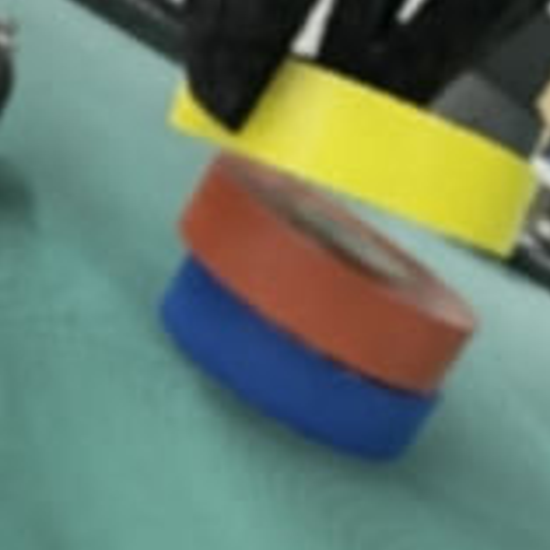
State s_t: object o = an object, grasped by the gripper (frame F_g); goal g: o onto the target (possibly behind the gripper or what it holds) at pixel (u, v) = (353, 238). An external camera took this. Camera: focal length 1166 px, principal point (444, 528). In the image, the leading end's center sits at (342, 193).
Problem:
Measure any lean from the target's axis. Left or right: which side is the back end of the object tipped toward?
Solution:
Left
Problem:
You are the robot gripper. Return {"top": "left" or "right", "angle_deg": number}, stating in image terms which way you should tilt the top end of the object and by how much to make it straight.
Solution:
{"top": "right", "angle_deg": 12}
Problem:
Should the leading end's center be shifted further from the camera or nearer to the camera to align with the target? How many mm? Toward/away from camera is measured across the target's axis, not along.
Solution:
Hard to tell from this view: somewhere between 15.0 mm further and 38.0 mm further. A closer look or another angle would help.
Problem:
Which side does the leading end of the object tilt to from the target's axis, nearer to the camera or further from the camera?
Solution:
Nearer
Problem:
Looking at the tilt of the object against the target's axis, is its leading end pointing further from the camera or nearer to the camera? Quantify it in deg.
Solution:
Nearer, 7 degrees
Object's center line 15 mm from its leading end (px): (366, 125)
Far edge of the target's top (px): (362, 219)
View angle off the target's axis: 81 degrees
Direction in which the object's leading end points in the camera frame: [-0.36, 0.91, 0.23]
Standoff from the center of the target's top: 11.4 mm
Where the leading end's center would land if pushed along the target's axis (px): (315, 238)
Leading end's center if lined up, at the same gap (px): (377, 198)
